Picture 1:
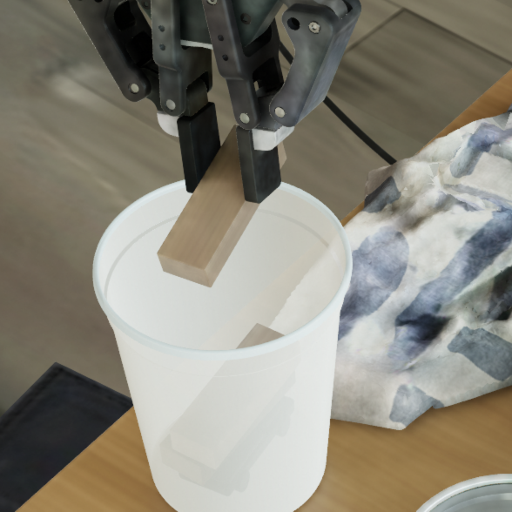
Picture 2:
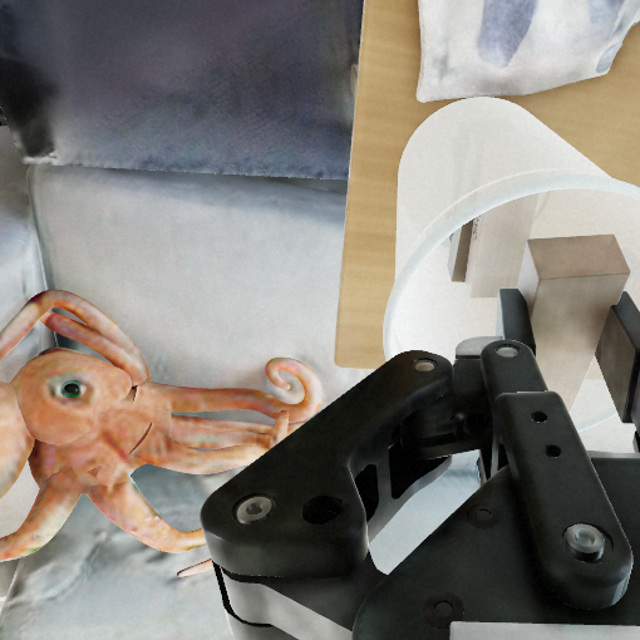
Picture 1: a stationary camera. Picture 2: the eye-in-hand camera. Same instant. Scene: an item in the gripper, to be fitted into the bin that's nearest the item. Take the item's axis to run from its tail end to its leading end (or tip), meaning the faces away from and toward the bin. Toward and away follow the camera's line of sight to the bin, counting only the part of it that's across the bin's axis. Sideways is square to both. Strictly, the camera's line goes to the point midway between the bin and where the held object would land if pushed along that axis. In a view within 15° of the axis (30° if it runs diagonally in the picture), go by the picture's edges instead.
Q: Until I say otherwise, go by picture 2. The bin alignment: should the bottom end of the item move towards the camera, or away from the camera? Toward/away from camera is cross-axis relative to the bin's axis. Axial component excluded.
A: Away
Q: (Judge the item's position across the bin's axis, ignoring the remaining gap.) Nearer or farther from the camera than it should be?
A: nearer
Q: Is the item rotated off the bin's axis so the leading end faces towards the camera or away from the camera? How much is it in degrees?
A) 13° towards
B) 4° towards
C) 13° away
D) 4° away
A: A
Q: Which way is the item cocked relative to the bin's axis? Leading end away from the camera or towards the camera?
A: Towards
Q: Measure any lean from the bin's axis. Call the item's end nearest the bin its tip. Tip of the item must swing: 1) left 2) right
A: 1
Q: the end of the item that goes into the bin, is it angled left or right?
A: right
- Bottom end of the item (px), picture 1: x=225, y=214
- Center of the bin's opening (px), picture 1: x=222, y=260
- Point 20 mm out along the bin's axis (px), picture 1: x=219, y=227
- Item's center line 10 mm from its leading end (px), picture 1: x=221, y=201
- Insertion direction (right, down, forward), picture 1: [0.04, 0.73, 0.68]
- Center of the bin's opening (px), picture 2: x=547, y=336
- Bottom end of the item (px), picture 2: x=545, y=323
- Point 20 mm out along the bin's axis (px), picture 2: x=563, y=373
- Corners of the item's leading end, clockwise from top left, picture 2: x=526, y=237, x=614, y=232, x=558, y=383, x=495, y=389
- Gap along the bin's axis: 12.4 mm
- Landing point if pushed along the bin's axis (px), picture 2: x=535, y=301
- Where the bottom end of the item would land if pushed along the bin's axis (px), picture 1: x=227, y=234
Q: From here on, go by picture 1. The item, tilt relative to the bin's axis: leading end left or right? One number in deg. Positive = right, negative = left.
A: 7
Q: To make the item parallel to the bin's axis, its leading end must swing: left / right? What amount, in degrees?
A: Left, 7°
